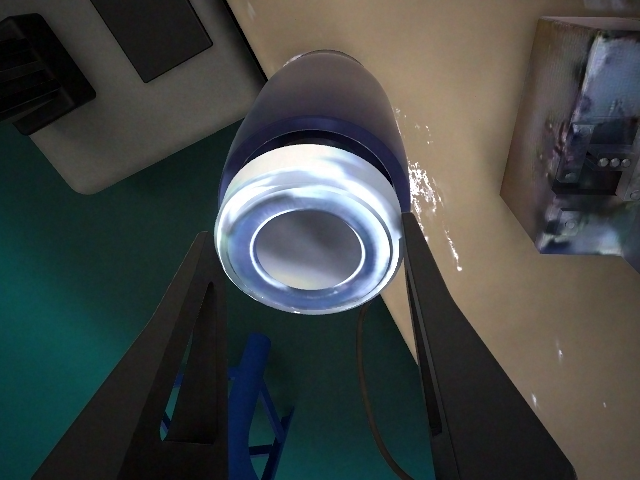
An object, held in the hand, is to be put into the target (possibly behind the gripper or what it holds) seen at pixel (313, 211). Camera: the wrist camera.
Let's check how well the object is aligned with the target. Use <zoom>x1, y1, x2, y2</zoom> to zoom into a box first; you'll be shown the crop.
<zoom>160, 30, 480, 350</zoom>
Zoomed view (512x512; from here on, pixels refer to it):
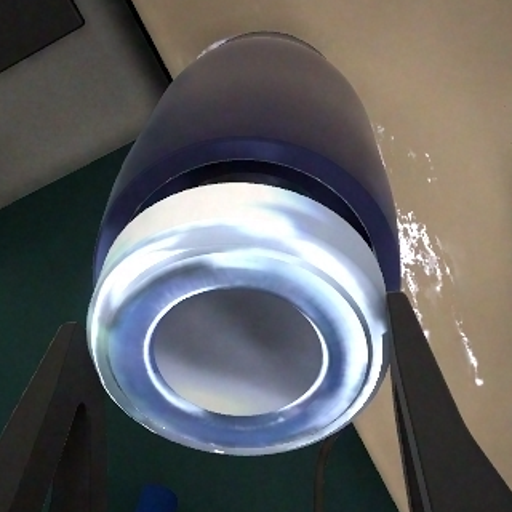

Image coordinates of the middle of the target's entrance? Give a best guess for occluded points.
(246, 290)

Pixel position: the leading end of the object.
(242, 311)

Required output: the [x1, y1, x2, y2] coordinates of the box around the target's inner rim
[112, 159, 379, 399]

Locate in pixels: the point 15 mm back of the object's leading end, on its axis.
(237, 358)

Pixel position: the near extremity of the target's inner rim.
(260, 159)

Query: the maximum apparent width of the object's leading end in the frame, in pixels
287 px

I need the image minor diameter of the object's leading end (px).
227 px

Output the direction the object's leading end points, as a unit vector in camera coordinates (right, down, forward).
[0.04, -0.64, 0.77]

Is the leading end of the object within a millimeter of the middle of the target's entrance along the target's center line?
No

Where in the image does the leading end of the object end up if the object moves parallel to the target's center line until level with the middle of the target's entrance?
(246, 275)

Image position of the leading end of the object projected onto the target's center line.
(241, 327)

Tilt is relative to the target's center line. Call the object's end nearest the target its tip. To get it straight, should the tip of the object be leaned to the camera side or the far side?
Lean it 10° to the far side.

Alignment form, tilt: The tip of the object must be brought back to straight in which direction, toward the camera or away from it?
The tip must be brought back 10° away from the camera.

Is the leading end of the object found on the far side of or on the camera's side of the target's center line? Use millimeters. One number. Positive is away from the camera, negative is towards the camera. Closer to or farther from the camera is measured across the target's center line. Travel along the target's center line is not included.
-3.9

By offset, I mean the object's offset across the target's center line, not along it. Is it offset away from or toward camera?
Toward
